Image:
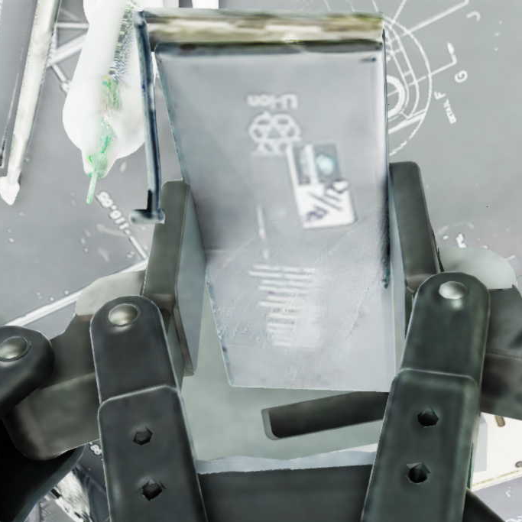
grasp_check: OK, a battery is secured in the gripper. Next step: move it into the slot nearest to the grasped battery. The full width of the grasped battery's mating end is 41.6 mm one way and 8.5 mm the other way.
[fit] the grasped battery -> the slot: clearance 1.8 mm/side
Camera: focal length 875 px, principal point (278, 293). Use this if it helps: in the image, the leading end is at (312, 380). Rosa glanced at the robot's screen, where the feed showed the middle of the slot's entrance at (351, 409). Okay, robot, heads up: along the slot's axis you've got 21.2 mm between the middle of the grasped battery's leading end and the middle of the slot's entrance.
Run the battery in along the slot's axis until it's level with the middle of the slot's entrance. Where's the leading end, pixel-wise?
(320, 440)

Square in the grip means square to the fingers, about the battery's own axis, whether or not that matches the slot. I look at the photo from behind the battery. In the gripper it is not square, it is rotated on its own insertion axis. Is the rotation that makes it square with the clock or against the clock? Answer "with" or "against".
against

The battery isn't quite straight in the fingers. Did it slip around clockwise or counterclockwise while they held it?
It slipped around clockwise, 6 degrees.

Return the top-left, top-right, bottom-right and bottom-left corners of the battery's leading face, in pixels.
(234, 366), (395, 370), (395, 395), (229, 391)

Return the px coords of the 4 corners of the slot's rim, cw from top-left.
(267, 409), (425, 379), (438, 408), (273, 439)

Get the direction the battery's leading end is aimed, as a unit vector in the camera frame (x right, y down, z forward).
[0.10, 0.72, 0.69]

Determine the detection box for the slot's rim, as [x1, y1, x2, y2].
[267, 379, 438, 439]

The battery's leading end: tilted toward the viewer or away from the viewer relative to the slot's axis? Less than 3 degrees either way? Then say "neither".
Away

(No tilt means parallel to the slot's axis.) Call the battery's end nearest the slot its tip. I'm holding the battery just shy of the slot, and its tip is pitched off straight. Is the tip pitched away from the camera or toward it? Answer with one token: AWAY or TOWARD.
AWAY

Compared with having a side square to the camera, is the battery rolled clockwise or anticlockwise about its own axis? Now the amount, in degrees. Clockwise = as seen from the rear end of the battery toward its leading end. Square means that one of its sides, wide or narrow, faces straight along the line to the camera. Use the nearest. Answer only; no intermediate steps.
10 degrees clockwise

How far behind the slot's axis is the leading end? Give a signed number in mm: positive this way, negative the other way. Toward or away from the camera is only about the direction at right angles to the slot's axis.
-10.7

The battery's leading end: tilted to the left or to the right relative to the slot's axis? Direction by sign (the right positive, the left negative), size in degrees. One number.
-1

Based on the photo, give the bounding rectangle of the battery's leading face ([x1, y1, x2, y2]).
[229, 366, 395, 395]

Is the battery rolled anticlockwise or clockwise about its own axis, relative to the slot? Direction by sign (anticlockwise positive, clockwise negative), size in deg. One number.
-16

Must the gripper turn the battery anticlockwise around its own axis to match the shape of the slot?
Yes
